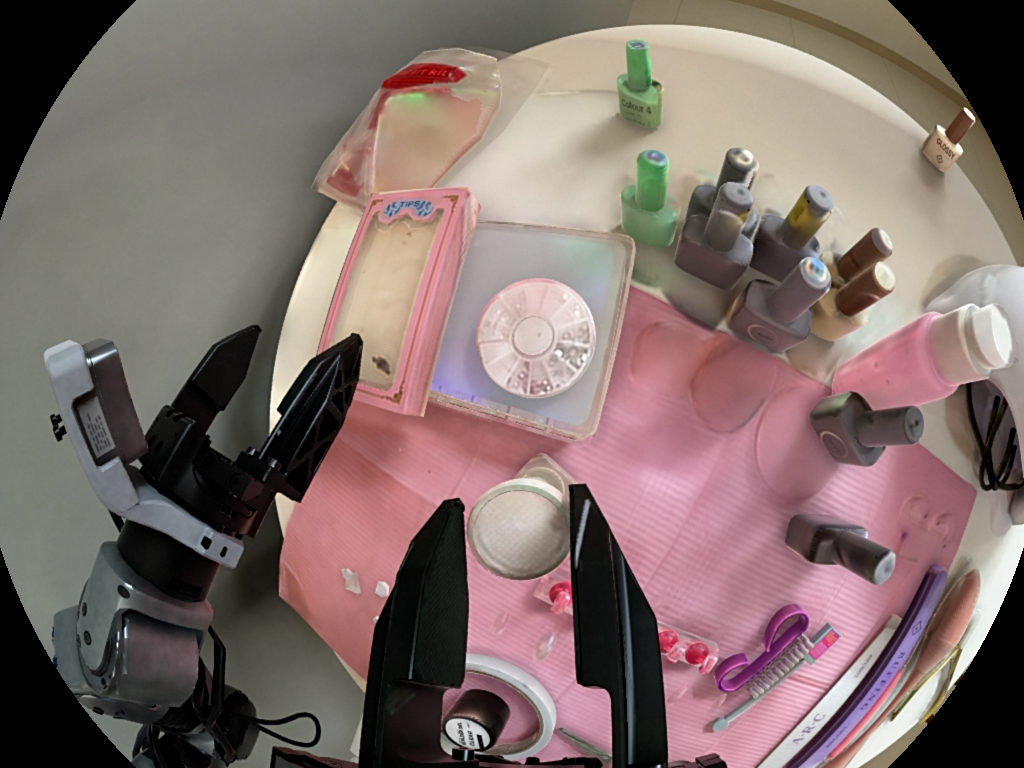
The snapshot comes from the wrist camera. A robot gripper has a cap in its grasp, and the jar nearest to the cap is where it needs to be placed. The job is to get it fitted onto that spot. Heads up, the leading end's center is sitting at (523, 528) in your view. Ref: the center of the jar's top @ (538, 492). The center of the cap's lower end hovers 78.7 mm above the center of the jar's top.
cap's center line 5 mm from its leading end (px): (520, 532)
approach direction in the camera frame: [0.28, 0.13, 0.95]
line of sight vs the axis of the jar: 15 degrees
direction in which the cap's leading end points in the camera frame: [0.19, 0.09, 0.98]
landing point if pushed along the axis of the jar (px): (562, 489)

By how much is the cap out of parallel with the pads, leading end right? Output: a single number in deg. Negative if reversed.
0

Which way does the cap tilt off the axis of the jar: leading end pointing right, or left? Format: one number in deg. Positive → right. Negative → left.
-5

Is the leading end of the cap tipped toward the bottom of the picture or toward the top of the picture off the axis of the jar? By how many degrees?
up, 2 degrees

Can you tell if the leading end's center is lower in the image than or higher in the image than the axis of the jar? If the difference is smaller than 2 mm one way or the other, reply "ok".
ok

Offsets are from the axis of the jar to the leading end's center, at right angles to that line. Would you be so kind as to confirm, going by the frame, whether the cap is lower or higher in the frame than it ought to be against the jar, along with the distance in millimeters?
Higher, 1.5 mm
